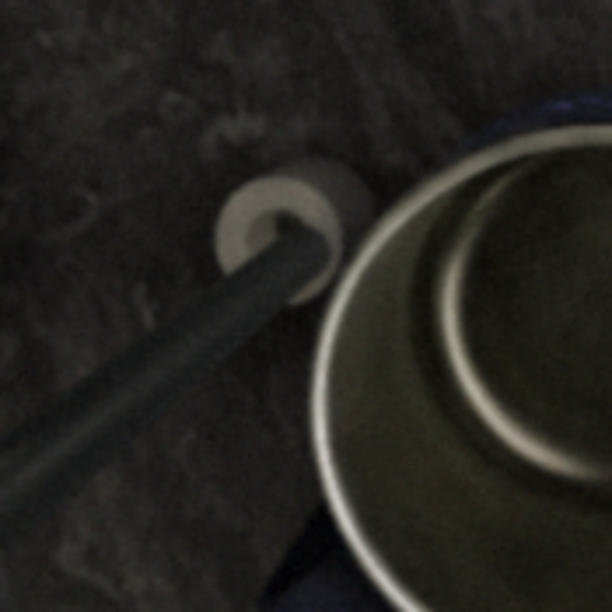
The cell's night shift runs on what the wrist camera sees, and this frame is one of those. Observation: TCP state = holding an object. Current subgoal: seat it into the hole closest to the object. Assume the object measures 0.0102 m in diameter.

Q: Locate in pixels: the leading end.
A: (305, 251)
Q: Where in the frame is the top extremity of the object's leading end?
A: (305, 226)
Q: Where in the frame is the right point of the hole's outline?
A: (311, 243)
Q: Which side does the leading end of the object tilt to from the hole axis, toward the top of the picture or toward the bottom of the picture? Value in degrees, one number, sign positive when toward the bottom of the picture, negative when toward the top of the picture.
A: -1
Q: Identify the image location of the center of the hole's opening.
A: (277, 241)
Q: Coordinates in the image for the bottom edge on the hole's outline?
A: (277, 274)
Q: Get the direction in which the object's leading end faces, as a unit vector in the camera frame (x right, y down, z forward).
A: [0.32, -0.13, 0.94]
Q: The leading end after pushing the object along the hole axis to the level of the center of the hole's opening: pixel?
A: (307, 250)
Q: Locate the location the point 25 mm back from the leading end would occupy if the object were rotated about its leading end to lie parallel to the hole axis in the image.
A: (277, 273)
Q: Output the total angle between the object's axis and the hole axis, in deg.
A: 1
